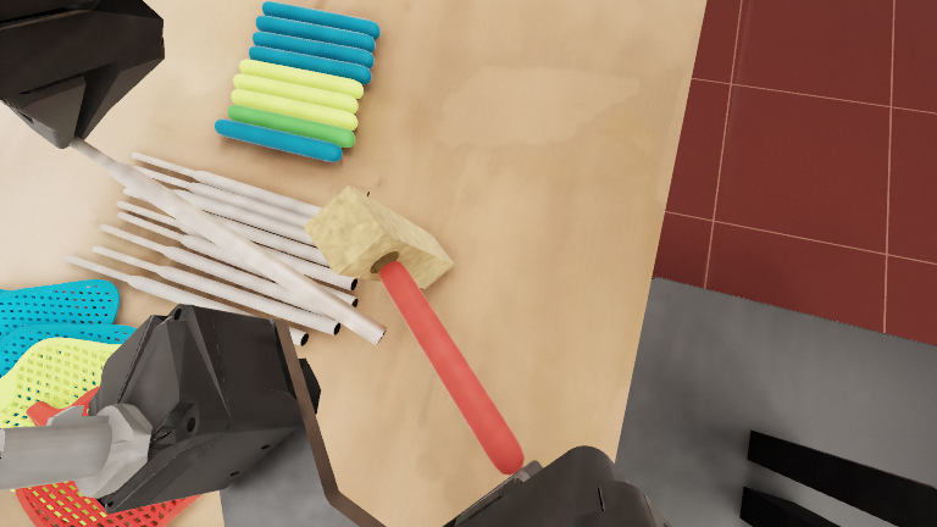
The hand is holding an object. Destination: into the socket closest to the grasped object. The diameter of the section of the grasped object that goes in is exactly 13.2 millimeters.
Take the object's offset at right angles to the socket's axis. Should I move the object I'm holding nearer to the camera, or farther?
I should move it nearer.

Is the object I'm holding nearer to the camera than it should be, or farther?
It's farther than it should be.

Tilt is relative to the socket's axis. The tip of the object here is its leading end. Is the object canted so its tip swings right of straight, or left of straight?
Right

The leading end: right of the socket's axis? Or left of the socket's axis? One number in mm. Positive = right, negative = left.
0.2

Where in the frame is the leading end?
(389, 267)

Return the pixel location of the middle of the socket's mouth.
(385, 262)

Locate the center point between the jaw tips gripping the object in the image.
(537, 477)

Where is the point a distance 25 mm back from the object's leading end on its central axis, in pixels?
(416, 311)

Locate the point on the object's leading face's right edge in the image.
(400, 260)

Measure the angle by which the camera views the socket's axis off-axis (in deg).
69

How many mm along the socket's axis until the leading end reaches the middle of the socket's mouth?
1.2 mm

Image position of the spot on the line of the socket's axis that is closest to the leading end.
(386, 264)

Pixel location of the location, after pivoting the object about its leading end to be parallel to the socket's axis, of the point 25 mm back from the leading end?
(419, 309)

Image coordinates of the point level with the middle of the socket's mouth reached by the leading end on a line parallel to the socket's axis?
(387, 265)
